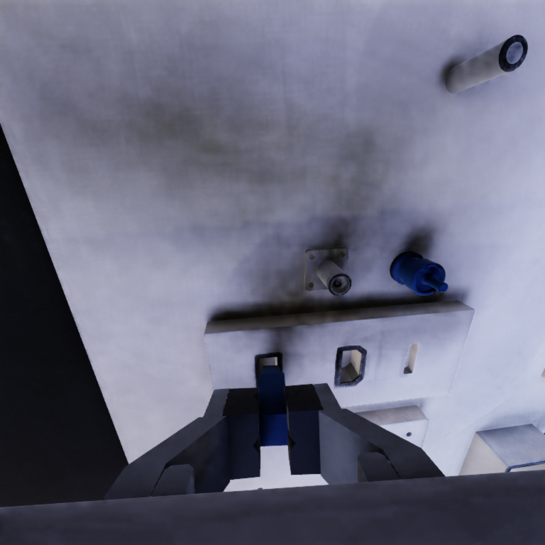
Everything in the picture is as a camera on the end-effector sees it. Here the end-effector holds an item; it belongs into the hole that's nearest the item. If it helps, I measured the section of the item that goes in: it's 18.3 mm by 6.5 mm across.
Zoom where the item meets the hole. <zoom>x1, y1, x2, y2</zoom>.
<zoom>180, 320, 380, 520</zoom>
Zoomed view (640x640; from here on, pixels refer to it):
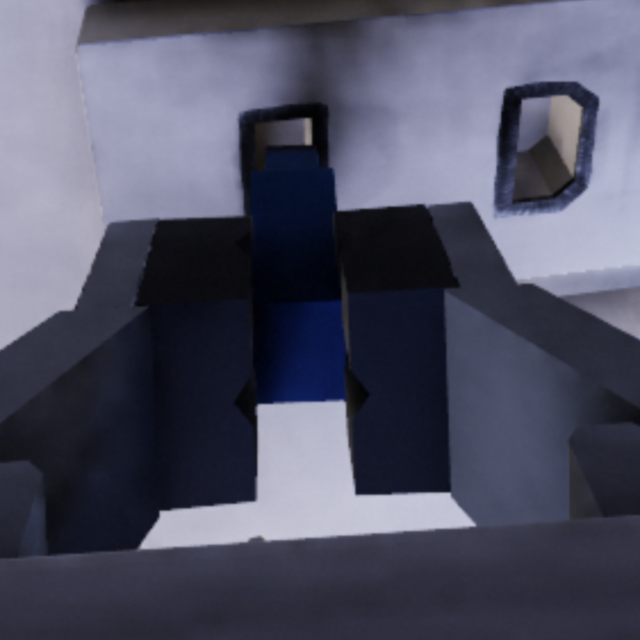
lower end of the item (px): (292, 215)
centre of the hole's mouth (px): (285, 177)
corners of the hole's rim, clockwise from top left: (253, 122), (312, 117), (315, 227), (260, 234)
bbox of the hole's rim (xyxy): [253, 117, 315, 234]
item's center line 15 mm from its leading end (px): (295, 283)
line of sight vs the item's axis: 26°
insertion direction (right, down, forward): [-0.11, -0.36, 0.93]
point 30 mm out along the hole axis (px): (315, 400)
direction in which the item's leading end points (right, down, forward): [-0.02, -0.02, 1.00]
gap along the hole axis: 7 mm
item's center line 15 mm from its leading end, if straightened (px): (307, 323)
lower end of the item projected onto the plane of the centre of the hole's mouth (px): (287, 176)

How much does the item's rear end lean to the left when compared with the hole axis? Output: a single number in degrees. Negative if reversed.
3

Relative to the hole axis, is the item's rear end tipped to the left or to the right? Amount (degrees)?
3° left

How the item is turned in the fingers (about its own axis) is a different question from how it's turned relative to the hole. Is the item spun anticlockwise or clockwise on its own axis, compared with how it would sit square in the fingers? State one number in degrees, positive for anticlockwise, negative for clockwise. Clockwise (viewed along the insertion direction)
-1

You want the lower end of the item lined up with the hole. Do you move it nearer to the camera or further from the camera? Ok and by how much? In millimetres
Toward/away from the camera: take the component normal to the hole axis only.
0 mm

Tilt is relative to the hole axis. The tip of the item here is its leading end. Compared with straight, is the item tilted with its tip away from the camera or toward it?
It's tilted with its tip away from the camera.

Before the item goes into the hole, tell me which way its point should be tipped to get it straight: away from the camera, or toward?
Toward
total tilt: 21°
